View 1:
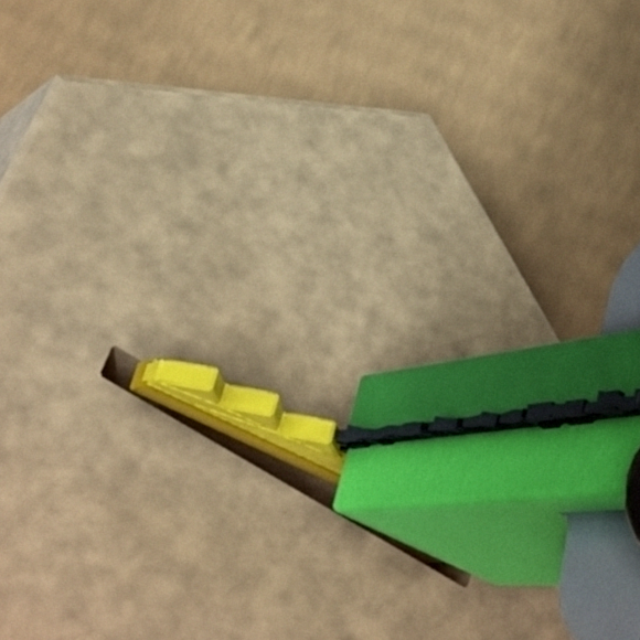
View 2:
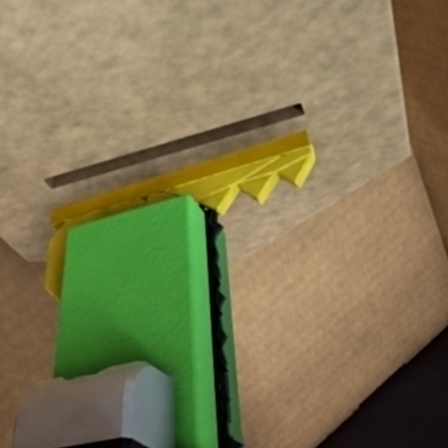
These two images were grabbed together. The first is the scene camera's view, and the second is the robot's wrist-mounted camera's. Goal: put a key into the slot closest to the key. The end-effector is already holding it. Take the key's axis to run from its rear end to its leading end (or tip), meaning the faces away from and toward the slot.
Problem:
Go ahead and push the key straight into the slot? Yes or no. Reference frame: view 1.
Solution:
No. Tilt the key's rear end 3° up in the image, pivoting on its leading end. Turn it 6° clockwise, as seen from its rear end. Then guide it straight in.
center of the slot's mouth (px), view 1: (299,473)
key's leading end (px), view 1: (331,468)
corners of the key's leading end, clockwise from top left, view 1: (137,360), (504,535), (498,561), (127,389)
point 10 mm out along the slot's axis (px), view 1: (352,462)
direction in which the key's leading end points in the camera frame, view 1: [-0.60, 0.18, 0.78]
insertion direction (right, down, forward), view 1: [-0.57, 0.23, 0.79]
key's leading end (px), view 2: (174,175)
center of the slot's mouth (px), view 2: (170,147)
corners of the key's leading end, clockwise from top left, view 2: (51,208), (306,128), (311,138), (59,216)
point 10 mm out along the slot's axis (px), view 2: (175,192)
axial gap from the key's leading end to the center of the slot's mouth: 6.7 mm
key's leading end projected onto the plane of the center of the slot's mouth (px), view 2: (170,146)
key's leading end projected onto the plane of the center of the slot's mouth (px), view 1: (296,475)
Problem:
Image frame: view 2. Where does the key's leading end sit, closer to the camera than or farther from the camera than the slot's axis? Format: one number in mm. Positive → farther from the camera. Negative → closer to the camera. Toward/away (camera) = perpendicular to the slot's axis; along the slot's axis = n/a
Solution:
-0.5
